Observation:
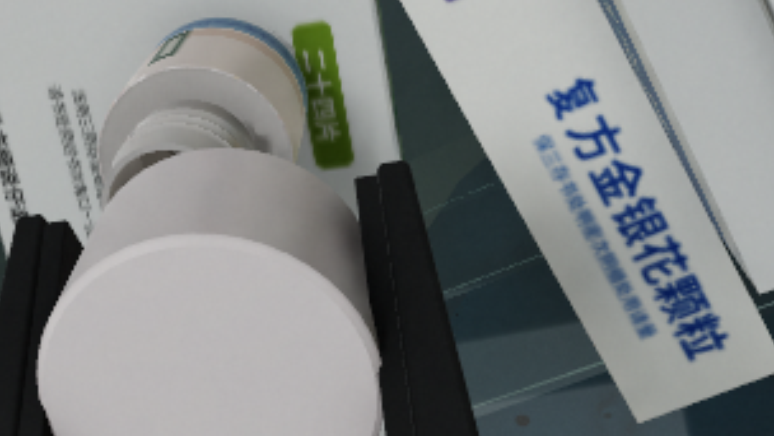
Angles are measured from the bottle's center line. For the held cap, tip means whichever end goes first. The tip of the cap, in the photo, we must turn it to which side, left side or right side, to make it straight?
right
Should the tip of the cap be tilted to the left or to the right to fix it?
The tip should be tilted to the right.
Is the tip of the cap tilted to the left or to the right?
The tip is tilted to the left.
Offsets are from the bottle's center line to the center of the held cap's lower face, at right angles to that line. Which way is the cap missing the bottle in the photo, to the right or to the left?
It's missing it to the right.
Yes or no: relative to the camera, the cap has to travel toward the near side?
No
